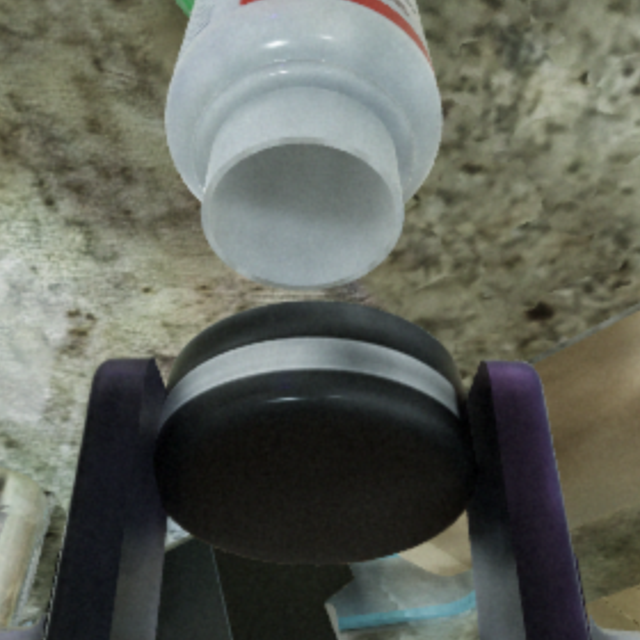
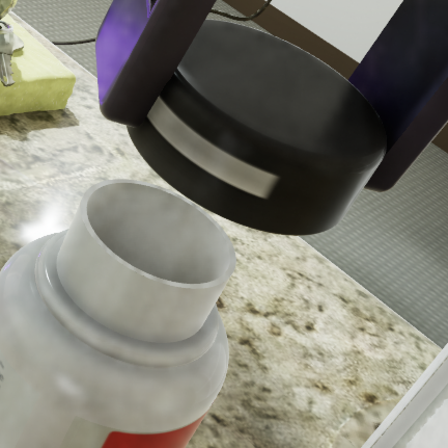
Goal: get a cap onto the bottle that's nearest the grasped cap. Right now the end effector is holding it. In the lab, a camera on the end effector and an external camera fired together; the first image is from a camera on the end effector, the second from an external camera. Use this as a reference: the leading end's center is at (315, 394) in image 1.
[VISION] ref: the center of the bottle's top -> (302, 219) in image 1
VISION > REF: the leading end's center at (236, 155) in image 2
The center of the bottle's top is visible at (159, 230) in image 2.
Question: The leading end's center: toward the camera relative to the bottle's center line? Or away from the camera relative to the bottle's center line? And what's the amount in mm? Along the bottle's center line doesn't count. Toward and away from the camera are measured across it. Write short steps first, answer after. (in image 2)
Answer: Image 2: leading end at (236, 155), bottle at (159, 230)
Image 1: leading end at (315, 394), bottle at (302, 219)
Let g be the gap along the axis, d the offset away from image 2's camera, and s the offset to the right in image 2
s ≈ 5.9 mm
In image 2 it looks 16.8 mm out along the axis: 0.85 g + 0.52 d - 0.01 s = 16.8
In image 1 it looks 23.7 mm out along the axis: 0.66 g - 0.69 d + 0.31 s = 23.7
Solving: g = 24.7 mm, d = -8.0 mm
Answer: Toward, 8.0 mm
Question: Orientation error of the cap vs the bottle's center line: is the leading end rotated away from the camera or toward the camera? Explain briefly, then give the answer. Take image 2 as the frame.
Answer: If it were straight, the cap would be seen about 65° from end-on
It's seen about 62° from end-on
Its tail end leans 65 - 62 = 3° toward the camera, so its leading end points away from the camera
Answer: Away
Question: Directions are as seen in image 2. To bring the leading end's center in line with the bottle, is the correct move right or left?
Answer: Left
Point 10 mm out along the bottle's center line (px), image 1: (302, 265)
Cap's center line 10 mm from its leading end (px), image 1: (314, 463)
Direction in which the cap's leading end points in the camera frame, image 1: [0.00, -0.61, 0.79]
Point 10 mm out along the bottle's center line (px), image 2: (180, 188)
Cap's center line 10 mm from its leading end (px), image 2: (263, 106)
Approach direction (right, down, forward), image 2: [-0.36, 0.76, 0.54]
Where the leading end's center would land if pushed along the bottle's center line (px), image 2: (177, 266)
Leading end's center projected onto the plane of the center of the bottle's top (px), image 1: (314, 265)
